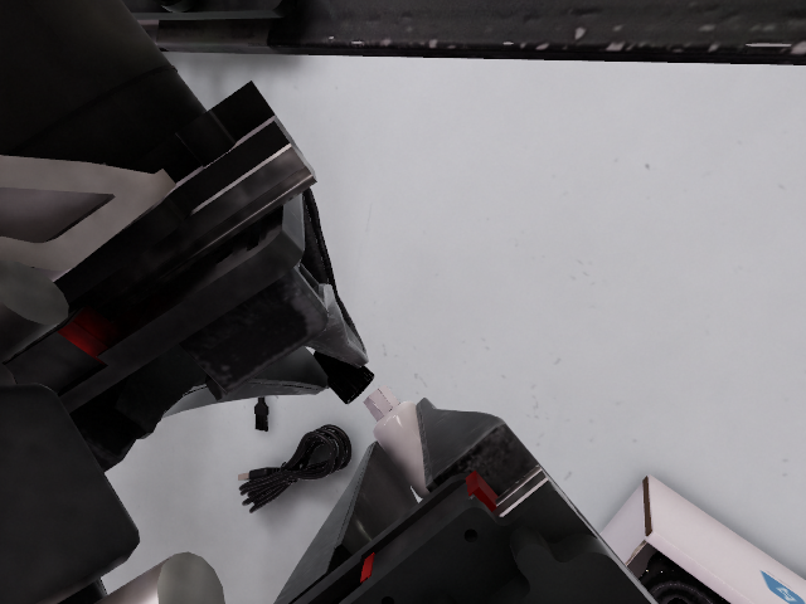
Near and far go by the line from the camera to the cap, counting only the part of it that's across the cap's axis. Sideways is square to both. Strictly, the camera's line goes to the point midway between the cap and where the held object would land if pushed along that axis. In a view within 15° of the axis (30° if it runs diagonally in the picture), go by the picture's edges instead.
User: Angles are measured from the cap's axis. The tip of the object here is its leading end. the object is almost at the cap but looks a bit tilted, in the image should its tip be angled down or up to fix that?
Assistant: its tip should be angled down.
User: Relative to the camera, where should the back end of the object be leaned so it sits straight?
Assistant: Away from the camera
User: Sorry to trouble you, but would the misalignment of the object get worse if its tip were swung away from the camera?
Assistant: Yes
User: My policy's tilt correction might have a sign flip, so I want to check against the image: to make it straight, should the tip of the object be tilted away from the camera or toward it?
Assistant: The tip should be tilted toward the camera.
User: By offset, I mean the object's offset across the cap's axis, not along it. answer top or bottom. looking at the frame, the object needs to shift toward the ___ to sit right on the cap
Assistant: bottom
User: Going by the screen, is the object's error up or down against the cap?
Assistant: The error is up on the screen.
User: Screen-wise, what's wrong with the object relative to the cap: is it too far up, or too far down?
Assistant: It's too far up on the screen.
